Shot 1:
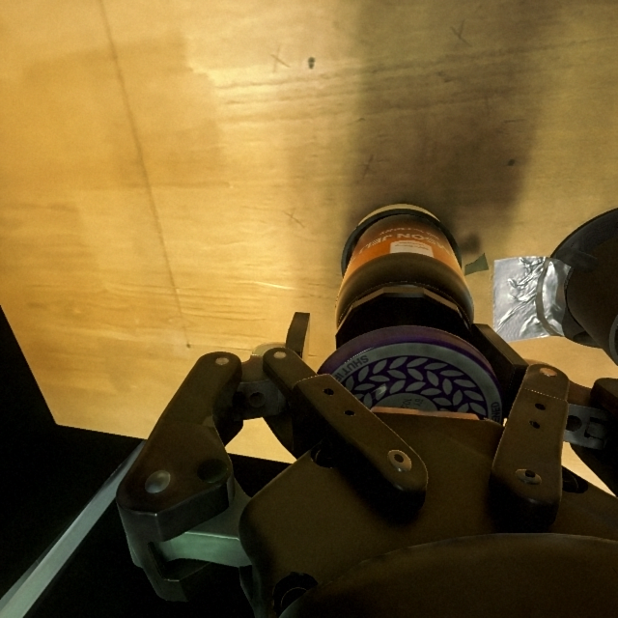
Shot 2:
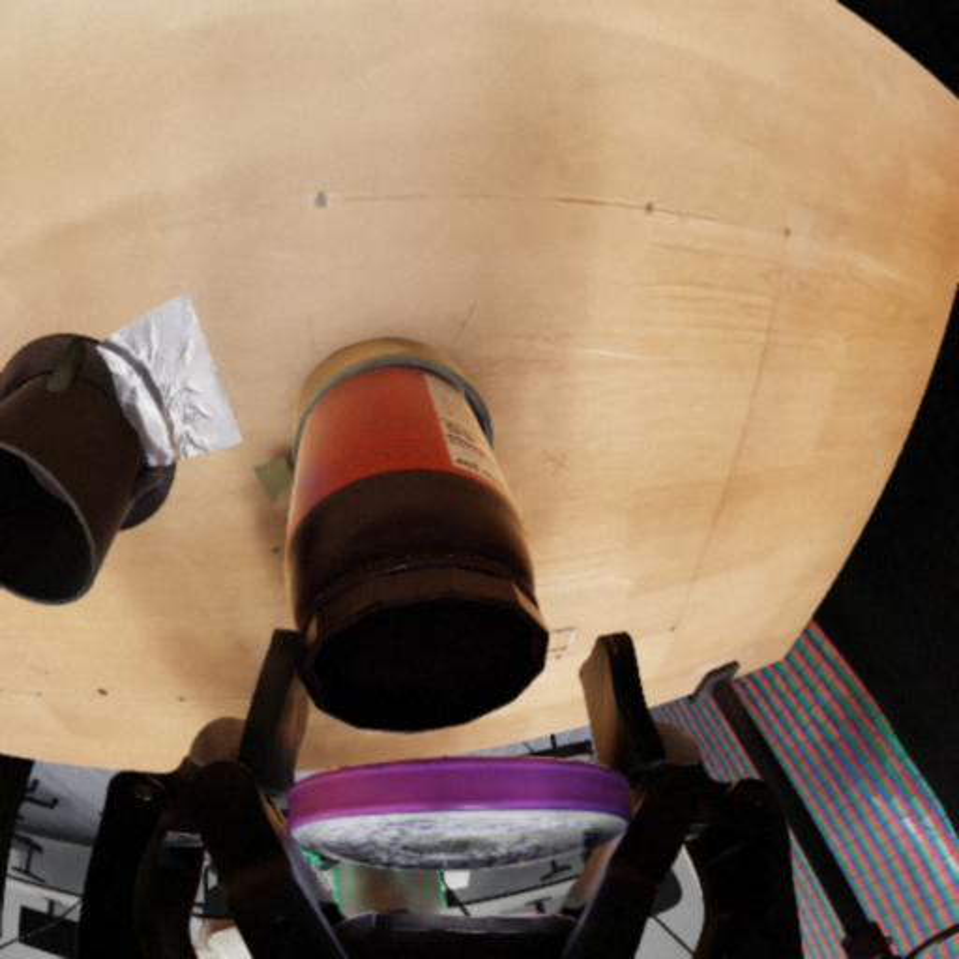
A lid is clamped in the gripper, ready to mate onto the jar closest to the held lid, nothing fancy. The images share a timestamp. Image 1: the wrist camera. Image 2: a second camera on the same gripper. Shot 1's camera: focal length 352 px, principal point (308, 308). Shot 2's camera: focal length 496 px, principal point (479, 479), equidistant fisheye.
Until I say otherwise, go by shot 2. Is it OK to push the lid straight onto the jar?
Not yet. Tilt the lid's back end 9° right, pivoting on its leading end. Shift the lid 0.7 mm left. Then push it straight on.
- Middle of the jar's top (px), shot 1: (401, 353)
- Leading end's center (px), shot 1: (400, 407)
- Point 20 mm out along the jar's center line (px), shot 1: (402, 381)
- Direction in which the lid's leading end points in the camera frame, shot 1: [0.07, -0.41, 0.91]
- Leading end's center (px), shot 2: (459, 813)
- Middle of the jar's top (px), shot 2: (427, 676)
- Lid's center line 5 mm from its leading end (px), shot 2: (460, 836)
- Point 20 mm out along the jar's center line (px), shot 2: (442, 751)
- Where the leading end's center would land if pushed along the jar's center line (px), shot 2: (429, 675)
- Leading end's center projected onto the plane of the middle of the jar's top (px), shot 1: (400, 354)
